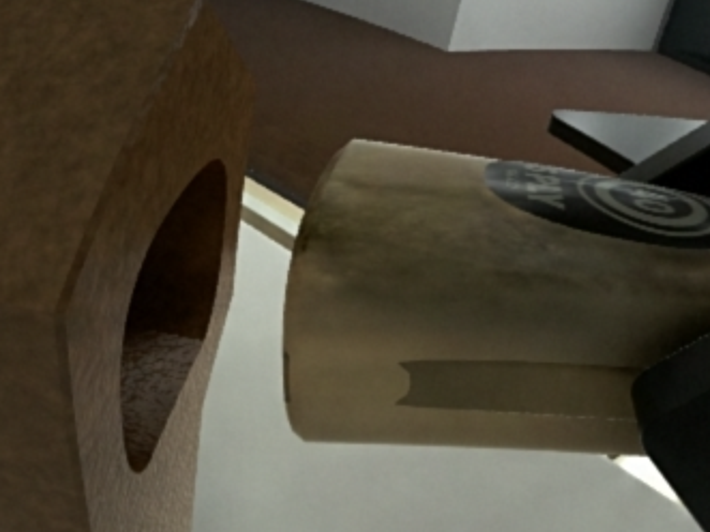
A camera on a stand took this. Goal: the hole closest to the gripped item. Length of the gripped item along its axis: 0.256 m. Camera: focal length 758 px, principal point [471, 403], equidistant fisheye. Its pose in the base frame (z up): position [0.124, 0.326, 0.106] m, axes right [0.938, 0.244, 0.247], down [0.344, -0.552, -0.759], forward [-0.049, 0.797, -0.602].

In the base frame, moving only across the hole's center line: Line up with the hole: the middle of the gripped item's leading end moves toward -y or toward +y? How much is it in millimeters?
-y, 1.8 mm
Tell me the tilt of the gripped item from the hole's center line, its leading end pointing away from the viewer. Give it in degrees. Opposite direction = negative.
7
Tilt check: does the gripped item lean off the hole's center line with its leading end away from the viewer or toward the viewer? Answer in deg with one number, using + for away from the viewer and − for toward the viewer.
7
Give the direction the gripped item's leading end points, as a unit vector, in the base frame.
[-0.97, -0.20, -0.13]
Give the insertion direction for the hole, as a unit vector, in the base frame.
[-0.96, -0.26, 0.00]
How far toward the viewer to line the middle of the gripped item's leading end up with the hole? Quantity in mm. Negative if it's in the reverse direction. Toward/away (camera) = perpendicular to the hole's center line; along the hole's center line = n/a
-1.0
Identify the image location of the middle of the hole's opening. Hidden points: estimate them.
[180, 300]
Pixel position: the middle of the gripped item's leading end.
[315, 273]
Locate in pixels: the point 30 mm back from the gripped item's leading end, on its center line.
[610, 311]
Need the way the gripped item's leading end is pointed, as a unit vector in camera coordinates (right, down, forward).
[-0.99, -0.12, -0.04]
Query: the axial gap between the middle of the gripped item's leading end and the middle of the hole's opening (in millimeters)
13.5 mm
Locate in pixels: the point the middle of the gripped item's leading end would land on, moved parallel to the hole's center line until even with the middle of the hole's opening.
[187, 250]
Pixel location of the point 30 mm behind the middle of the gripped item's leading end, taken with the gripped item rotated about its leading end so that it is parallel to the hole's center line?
[598, 333]
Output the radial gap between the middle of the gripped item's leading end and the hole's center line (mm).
5.3 mm
